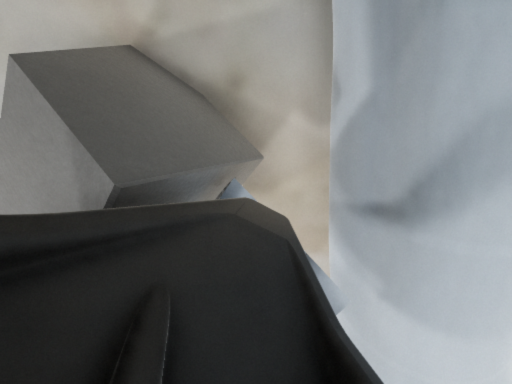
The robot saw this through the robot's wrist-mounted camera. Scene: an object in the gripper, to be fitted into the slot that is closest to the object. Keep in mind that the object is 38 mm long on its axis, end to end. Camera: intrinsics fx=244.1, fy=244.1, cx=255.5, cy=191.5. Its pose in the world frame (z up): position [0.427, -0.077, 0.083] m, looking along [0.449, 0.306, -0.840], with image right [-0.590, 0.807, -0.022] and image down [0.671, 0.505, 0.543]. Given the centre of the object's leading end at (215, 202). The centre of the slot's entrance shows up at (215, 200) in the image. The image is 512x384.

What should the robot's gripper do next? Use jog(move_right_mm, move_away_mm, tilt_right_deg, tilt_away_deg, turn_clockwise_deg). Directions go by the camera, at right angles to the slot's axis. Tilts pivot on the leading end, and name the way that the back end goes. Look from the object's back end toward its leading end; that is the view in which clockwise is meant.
jog(0.5, 8.3, 3, 6, 0)
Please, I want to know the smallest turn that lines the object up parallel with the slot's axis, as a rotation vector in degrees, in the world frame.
[-7, 1, -1]
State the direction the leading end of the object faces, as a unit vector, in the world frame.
[0.02, -0.79, -0.62]
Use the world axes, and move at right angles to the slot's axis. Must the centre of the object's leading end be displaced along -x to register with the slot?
No
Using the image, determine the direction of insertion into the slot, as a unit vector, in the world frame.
[0.00, -0.85, -0.52]
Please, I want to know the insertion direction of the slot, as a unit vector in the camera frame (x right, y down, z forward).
[-0.68, -0.71, 0.18]
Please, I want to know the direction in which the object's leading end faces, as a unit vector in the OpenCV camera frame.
[-0.63, -0.72, 0.29]
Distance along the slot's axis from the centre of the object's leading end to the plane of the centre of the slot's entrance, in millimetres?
3 mm
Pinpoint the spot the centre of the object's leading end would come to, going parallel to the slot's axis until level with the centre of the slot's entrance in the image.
(208, 195)
